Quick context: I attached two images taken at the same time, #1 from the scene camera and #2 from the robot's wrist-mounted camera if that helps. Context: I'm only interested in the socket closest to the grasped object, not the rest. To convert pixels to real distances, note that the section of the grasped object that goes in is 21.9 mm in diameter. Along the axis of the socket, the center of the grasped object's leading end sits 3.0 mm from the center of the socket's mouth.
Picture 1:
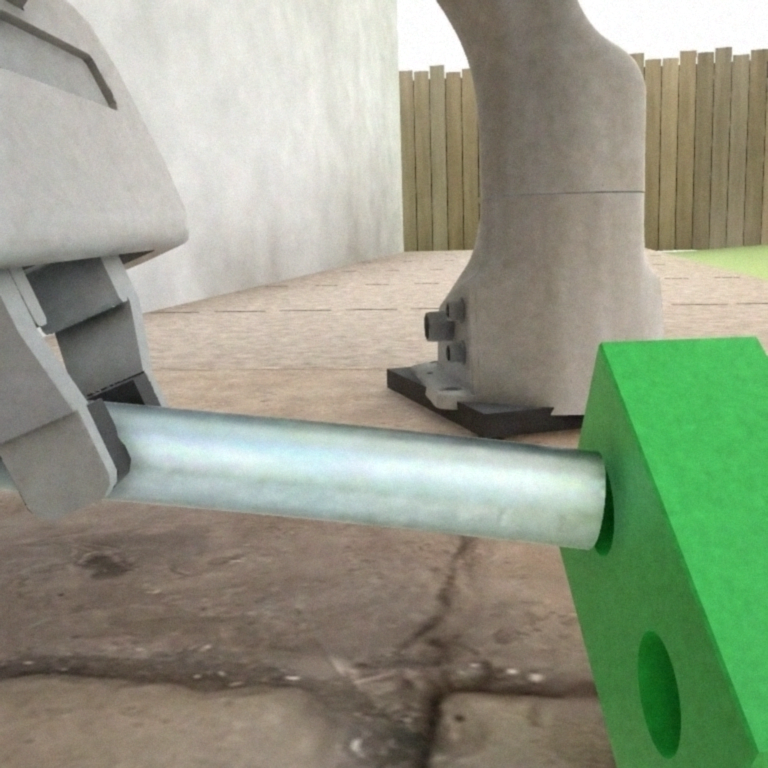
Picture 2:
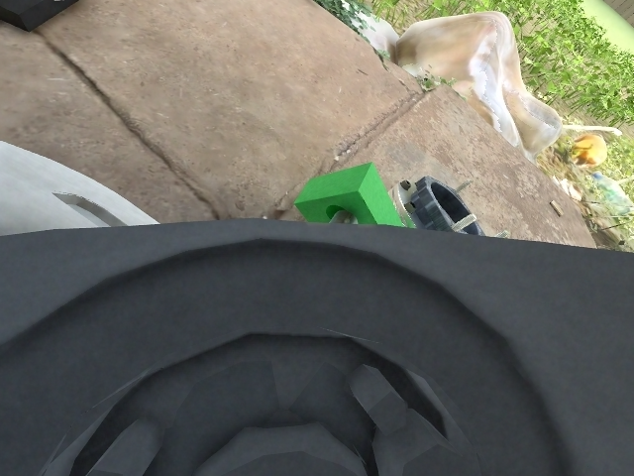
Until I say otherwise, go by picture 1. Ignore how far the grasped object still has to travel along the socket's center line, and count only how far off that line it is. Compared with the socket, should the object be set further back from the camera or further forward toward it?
Further back
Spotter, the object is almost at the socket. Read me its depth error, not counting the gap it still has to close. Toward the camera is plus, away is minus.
+8.6 mm
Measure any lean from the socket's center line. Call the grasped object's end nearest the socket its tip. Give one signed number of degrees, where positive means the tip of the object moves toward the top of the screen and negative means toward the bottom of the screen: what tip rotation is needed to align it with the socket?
8.4
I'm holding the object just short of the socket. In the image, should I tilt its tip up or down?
Up
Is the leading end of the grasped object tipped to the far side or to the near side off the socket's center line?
Near side
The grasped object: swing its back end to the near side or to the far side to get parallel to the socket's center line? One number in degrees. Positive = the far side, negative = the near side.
-2.7
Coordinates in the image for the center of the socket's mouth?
(598, 505)
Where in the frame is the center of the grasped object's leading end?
(595, 500)
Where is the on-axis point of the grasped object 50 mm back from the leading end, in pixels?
(367, 477)
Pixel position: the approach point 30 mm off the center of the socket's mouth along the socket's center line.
(467, 511)
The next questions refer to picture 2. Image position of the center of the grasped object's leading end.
(346, 220)
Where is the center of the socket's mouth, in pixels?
(337, 214)
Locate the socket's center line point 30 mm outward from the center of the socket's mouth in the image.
(324, 241)
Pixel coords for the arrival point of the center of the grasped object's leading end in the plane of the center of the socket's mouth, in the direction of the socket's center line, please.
(347, 217)
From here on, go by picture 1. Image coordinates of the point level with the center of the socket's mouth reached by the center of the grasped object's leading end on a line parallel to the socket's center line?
(609, 499)
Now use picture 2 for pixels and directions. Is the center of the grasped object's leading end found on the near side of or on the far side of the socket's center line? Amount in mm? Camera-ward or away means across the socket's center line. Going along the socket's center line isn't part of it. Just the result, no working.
Near side, 2.2 mm
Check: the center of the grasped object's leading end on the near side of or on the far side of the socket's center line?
Near side
